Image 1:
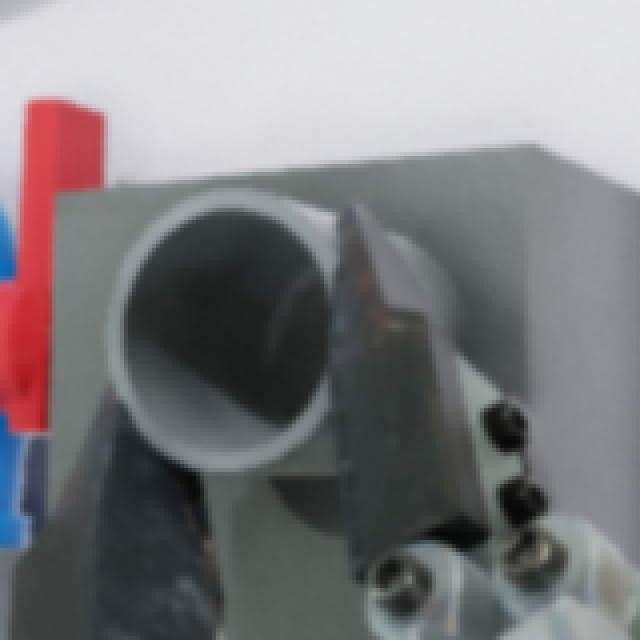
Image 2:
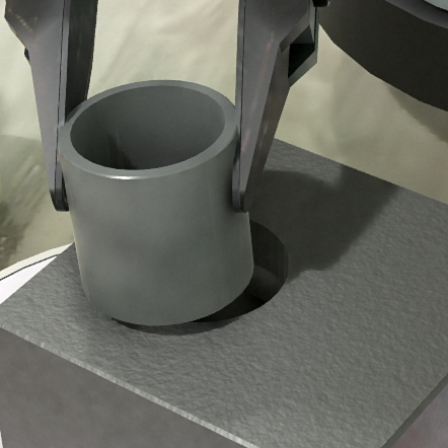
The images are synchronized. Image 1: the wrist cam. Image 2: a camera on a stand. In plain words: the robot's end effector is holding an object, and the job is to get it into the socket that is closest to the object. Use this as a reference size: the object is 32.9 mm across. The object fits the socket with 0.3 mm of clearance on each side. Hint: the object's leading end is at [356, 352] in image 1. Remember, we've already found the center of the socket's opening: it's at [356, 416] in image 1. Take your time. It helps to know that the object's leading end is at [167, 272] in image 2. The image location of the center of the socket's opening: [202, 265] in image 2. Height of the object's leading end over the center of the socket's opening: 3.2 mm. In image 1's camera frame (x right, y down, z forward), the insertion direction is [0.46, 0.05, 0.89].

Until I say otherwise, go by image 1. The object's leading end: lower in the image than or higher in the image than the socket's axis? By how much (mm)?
8.7 mm higher
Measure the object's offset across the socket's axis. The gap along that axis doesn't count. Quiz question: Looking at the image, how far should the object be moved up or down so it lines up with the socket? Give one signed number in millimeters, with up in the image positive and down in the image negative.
-8.7 mm
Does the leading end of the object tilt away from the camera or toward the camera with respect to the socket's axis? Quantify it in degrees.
5 deg away
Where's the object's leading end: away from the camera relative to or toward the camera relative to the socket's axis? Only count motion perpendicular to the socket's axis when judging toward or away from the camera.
toward
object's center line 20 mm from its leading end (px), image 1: [281, 340]
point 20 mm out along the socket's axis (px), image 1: [271, 409]
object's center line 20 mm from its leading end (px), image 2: [155, 186]
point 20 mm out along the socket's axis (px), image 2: [198, 183]
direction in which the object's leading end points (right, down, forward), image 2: [0.12, 0.79, 0.60]
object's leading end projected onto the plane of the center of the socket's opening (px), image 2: [168, 285]
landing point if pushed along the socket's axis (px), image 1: [369, 354]
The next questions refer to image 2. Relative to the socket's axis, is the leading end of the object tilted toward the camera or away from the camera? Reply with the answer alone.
toward
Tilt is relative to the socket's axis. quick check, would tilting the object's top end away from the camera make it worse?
yes
